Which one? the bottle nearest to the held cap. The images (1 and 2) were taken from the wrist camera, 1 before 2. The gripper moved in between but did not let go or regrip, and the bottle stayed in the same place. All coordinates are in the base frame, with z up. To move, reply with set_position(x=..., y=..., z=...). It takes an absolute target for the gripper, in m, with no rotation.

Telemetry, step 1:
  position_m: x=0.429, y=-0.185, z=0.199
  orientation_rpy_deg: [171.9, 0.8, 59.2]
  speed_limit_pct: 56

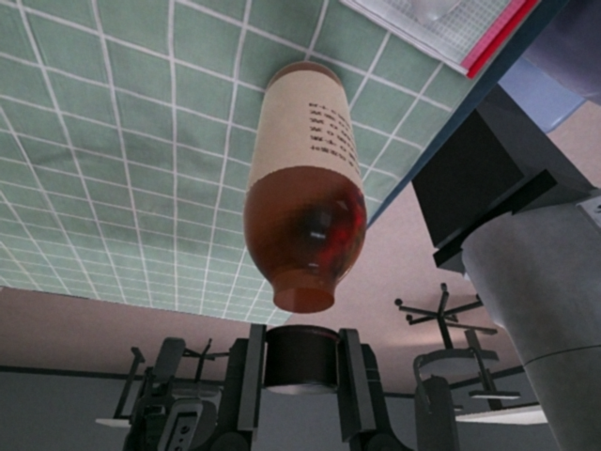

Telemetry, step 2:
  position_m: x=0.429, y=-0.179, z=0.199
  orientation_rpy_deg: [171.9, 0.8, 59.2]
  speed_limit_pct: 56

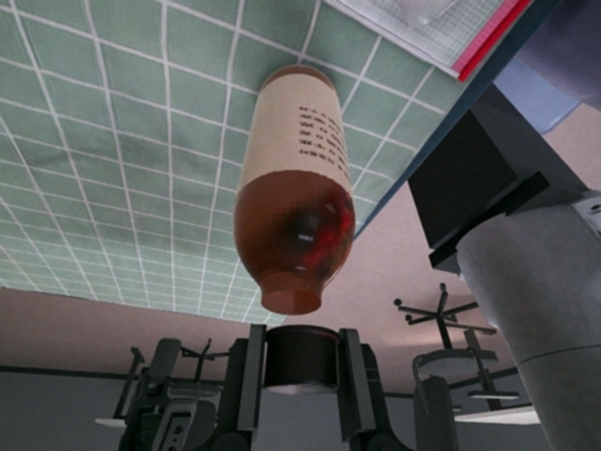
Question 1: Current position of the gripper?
x=0.429, y=-0.179, z=0.199
